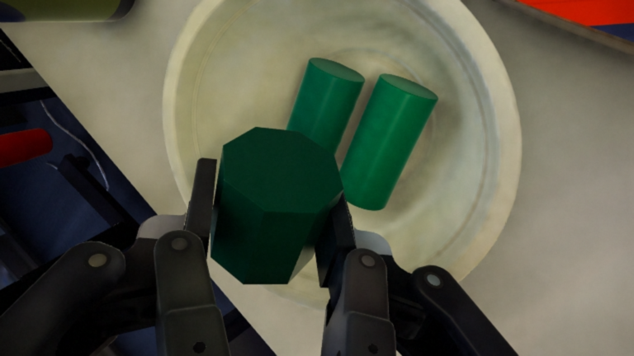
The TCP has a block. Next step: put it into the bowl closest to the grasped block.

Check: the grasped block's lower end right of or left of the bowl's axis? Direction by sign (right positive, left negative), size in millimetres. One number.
2.9
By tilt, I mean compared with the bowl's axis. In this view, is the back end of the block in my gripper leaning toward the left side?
Yes
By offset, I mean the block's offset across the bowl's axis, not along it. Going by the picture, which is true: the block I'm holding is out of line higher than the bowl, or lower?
lower
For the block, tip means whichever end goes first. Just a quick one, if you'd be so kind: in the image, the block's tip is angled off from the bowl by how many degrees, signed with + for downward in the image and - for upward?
-11°
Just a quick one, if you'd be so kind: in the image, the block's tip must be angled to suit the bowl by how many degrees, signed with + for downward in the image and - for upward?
+11°
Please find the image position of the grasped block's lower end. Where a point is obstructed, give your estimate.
[302, 181]
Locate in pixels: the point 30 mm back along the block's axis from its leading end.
[250, 223]
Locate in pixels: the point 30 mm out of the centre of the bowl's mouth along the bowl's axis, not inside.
[279, 178]
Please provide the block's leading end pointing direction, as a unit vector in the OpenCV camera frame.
[0.55, -0.46, 0.70]
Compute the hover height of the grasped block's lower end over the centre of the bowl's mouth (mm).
16.8 mm
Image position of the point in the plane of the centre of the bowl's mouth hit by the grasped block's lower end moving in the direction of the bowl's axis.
[319, 168]
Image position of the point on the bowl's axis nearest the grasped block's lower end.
[295, 167]
